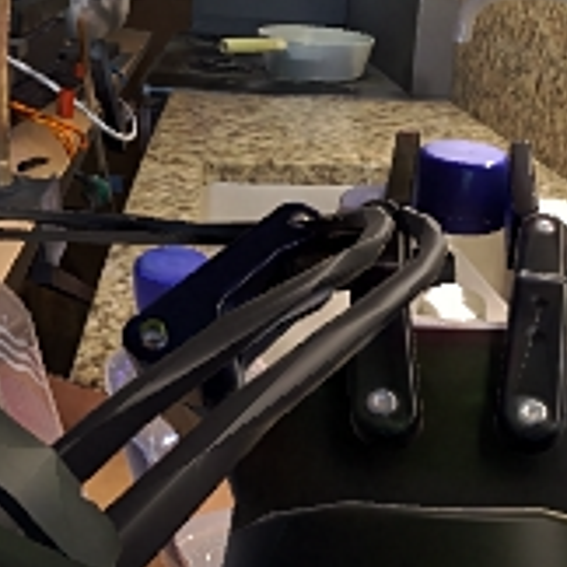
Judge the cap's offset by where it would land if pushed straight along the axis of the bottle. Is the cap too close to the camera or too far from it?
Too close

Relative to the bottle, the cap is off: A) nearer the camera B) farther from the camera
A
